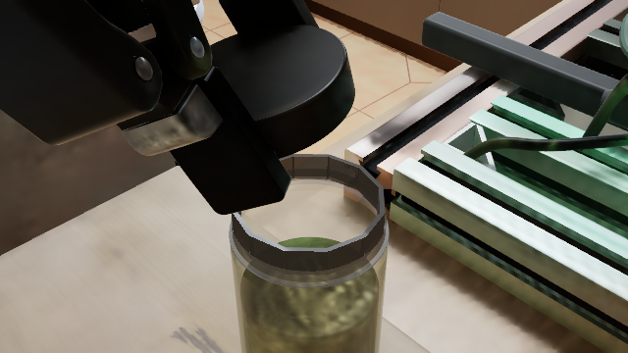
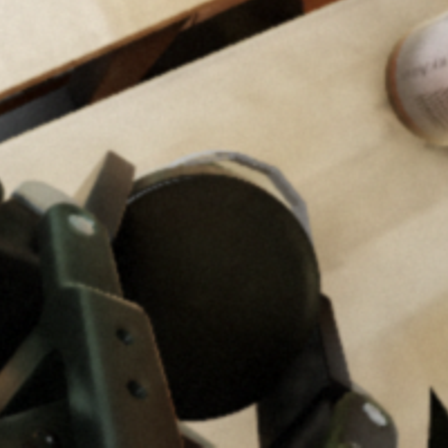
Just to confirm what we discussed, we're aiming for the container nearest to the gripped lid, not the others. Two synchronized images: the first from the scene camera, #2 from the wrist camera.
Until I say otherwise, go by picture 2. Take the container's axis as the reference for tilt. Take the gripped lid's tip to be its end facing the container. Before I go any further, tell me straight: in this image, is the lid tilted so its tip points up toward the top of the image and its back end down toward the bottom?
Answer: Yes
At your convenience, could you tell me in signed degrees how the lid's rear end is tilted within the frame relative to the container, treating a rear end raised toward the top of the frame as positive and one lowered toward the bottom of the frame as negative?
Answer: -11.8°
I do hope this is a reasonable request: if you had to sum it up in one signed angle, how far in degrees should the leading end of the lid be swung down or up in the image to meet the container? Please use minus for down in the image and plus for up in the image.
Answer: -11.8°
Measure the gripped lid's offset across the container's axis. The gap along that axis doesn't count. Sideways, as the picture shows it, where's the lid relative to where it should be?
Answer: Too far left
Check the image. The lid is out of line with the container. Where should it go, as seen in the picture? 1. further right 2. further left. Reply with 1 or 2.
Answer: 1
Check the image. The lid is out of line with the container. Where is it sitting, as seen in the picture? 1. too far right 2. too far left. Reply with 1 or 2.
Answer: 2
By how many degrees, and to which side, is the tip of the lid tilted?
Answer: 3.0° to the right
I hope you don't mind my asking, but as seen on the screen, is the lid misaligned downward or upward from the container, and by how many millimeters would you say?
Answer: Downward, 7.5 mm
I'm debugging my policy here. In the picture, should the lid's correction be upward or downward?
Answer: Upward
